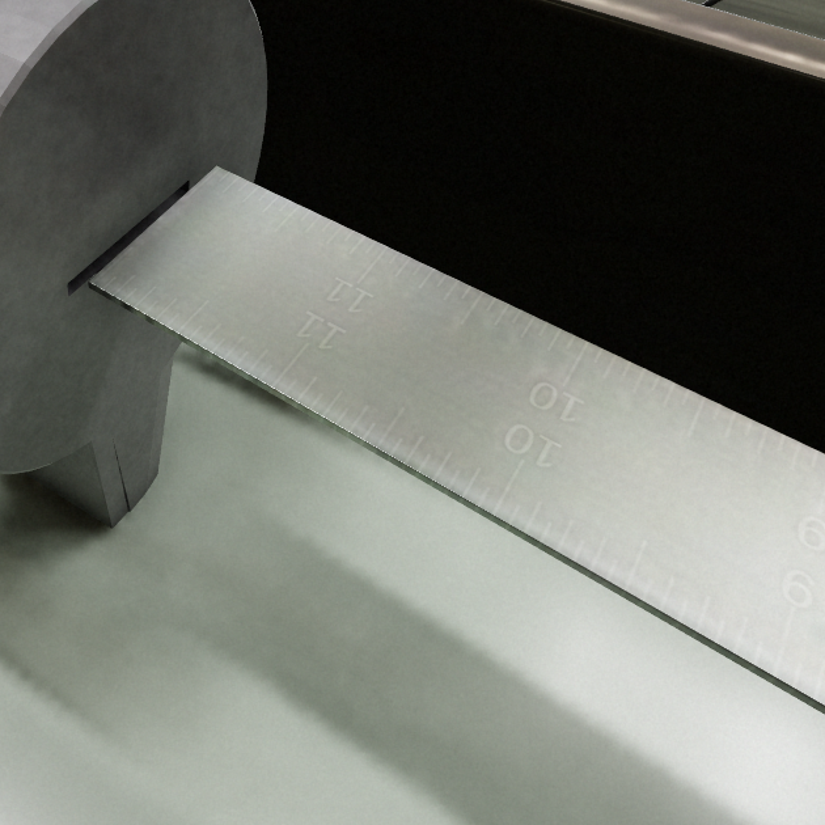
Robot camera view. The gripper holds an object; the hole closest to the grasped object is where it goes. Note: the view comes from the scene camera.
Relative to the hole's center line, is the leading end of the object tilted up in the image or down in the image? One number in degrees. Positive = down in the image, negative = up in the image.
-2
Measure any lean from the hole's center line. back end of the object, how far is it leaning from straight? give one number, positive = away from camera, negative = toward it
-2°
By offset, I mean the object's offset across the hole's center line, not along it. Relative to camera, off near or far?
Near
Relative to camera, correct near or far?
Far
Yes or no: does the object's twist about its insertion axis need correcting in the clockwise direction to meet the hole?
Yes
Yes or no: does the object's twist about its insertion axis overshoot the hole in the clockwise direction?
No
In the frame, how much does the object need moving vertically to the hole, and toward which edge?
3 mm, toward the bottom edge
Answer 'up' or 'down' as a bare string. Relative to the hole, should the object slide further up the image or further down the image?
down
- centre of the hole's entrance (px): (133, 234)
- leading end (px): (155, 222)
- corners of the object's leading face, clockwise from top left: (86, 281), (216, 164), (216, 171), (88, 287)
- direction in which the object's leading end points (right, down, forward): [-0.82, -0.44, 0.38]
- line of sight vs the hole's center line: 62°
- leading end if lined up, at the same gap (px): (165, 249)
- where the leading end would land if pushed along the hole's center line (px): (121, 206)
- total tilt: 3°
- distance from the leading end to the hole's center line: 7 mm
